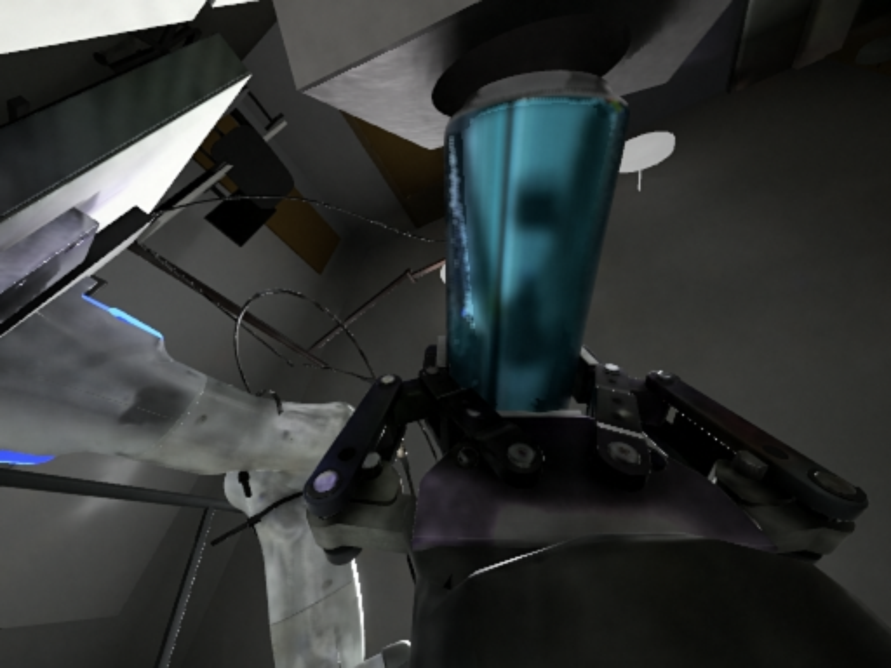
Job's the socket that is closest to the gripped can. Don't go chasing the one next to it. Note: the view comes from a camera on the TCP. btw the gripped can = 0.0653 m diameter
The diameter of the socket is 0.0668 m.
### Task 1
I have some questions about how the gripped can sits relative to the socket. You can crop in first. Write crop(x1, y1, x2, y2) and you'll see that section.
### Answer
crop(350, 0, 890, 540)
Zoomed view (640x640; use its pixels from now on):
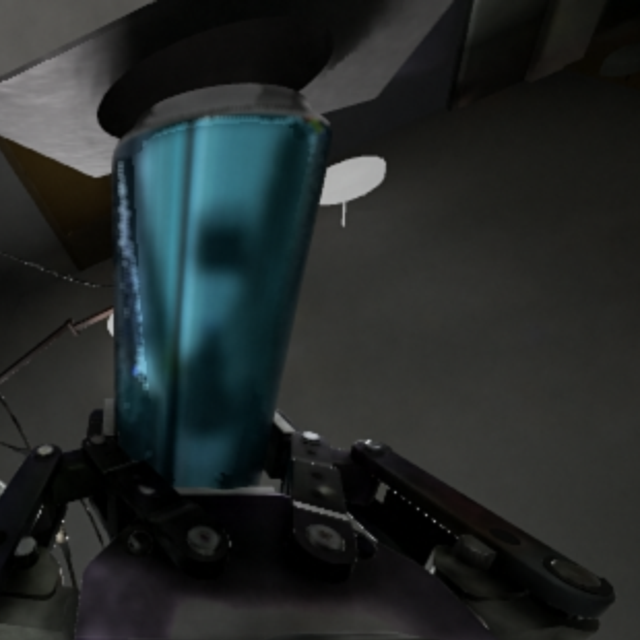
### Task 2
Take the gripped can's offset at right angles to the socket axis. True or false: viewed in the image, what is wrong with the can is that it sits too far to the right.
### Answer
True
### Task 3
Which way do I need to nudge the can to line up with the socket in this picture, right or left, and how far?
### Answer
Left, 3.5 mm
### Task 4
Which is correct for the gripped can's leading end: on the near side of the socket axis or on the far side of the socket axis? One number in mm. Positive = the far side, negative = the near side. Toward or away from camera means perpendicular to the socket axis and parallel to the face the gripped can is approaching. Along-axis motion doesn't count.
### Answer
-1.4
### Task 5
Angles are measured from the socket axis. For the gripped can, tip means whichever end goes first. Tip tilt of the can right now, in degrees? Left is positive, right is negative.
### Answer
-8°
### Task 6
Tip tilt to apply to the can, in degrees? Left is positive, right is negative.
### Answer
+8°
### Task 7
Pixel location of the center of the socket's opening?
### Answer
(203, 98)
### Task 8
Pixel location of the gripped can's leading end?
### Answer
(216, 122)
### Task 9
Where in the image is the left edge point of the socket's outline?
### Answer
(102, 128)
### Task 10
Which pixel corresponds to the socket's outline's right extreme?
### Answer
(328, 61)
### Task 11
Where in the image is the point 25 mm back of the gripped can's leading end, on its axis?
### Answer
(207, 214)
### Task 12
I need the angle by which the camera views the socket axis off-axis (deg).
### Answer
71
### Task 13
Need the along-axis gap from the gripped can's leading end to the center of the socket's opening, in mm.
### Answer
7.3
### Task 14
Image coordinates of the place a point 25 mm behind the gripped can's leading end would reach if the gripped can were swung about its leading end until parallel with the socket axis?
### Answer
(218, 213)
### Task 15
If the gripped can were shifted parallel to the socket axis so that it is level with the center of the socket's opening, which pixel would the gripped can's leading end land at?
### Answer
(215, 93)
